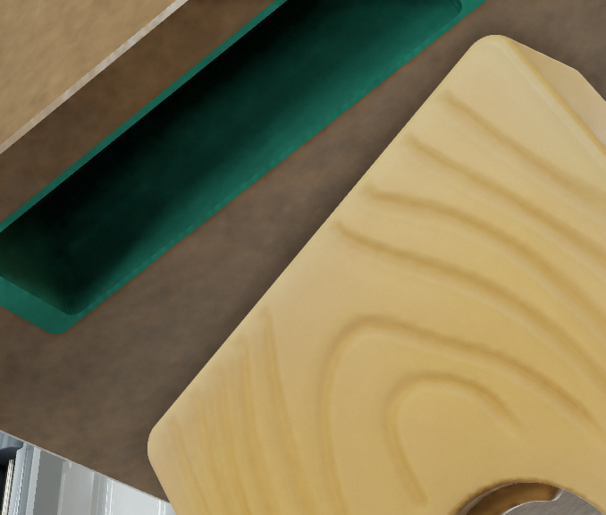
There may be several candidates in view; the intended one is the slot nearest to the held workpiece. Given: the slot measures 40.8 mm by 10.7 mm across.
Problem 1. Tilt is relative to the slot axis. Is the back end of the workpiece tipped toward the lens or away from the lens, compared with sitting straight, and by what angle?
Away from the lens, 13°

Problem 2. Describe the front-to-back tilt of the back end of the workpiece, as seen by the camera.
Leaning away from the camera

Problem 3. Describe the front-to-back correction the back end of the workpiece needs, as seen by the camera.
Leaning toward the camera

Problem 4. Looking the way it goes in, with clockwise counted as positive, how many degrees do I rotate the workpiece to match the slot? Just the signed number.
+18

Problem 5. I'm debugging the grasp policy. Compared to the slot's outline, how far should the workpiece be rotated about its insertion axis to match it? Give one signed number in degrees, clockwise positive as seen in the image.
18°

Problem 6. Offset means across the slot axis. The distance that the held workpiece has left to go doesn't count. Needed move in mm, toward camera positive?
1.4 mm

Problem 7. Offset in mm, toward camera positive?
-1.4 mm

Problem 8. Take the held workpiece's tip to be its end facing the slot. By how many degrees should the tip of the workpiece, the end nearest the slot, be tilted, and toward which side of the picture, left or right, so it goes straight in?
7° to the right

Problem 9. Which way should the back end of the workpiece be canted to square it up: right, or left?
It should be canted left.

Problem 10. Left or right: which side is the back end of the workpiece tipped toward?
Right

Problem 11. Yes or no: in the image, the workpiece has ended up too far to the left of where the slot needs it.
No

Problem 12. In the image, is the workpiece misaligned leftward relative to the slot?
No
